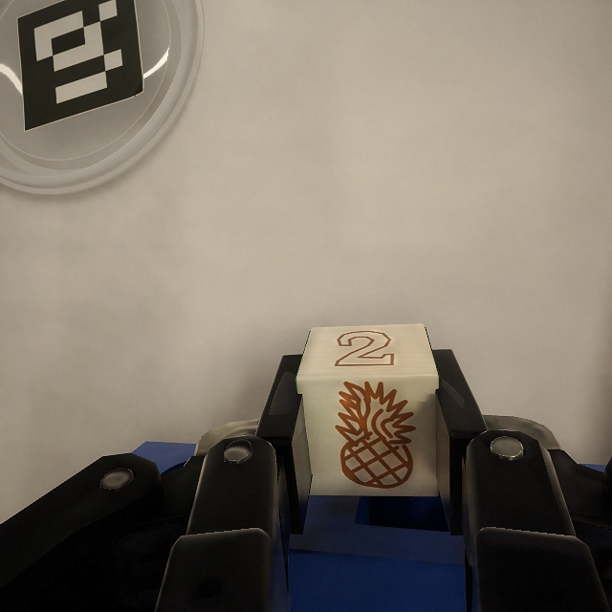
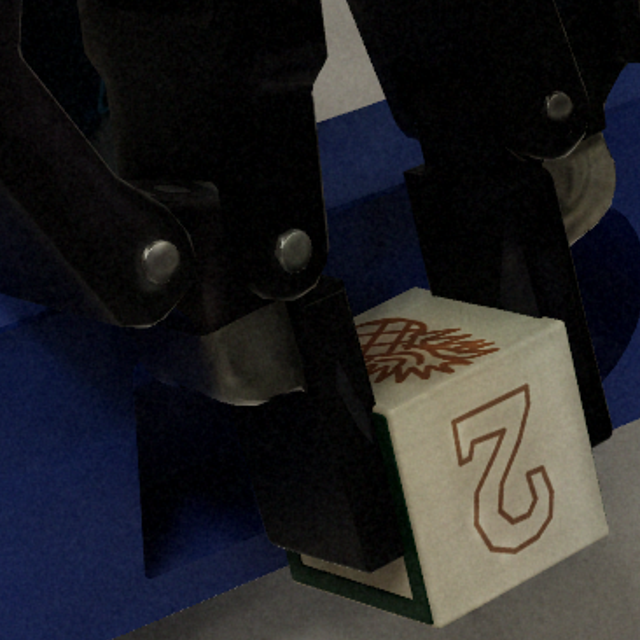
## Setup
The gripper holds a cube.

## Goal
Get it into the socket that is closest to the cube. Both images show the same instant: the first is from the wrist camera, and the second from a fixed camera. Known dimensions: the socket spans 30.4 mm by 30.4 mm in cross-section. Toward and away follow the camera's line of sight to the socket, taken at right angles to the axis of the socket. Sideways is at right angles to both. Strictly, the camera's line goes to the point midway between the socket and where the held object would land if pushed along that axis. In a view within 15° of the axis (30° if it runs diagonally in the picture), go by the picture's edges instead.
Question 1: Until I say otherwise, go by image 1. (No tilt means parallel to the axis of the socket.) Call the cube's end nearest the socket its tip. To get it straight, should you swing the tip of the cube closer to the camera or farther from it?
closer

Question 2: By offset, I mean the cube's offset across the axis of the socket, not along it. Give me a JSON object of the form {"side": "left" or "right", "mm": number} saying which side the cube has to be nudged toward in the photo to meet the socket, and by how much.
{"side": "right", "mm": 12.5}

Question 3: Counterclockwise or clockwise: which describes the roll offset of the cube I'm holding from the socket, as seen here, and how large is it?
Counterclockwise, 5°.

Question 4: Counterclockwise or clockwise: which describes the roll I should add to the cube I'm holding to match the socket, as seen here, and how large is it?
Clockwise, 5°.

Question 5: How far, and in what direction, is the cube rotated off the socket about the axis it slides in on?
5 degrees counterclockwise

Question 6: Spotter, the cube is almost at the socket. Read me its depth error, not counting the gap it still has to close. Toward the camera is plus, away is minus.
-1.3 mm

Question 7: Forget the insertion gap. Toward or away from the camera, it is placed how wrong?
Too far away from the camera

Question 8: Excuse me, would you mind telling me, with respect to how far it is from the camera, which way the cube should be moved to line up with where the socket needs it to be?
Nearer the camera
